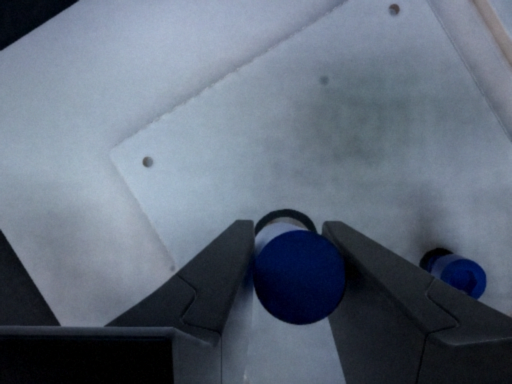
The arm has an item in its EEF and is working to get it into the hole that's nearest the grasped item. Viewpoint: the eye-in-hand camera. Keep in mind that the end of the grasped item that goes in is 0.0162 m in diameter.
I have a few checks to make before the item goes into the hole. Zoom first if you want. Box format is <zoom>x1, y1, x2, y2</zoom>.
<zoom>200, 150, 360, 310</zoom>
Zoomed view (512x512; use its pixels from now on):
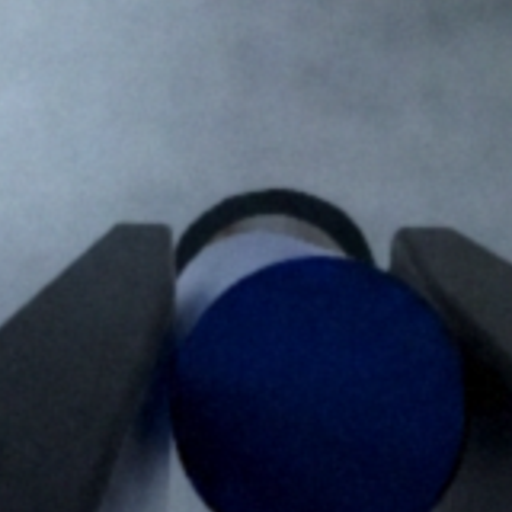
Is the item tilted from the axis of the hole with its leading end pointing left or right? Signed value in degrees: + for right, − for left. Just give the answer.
-2
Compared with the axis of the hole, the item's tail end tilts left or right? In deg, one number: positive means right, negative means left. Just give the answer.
2
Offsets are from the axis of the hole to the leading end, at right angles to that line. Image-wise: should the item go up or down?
Down
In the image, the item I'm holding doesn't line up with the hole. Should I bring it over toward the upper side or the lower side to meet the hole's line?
lower
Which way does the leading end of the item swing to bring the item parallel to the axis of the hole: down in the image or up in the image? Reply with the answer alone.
Up
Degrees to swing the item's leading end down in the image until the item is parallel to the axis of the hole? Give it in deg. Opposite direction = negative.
-5
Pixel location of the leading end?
(259, 325)
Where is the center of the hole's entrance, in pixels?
(271, 300)
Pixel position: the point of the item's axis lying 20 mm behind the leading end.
(277, 348)
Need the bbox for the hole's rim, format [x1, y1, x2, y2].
[185, 214, 357, 385]
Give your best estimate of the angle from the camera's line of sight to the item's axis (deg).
6
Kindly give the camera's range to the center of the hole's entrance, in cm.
15.2 cm
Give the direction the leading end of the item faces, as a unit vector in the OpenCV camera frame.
[-0.01, 0.04, 1.00]
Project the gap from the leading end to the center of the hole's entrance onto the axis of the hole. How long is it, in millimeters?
Hard to tell from nearly end-on: probably 7 to 23 mm. A look from the side would help.
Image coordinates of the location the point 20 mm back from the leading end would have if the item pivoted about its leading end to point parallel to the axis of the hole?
(266, 373)
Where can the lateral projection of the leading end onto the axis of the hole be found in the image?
(279, 337)
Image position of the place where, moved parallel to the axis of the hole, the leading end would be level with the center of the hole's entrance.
(254, 290)
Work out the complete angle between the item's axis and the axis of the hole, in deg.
6
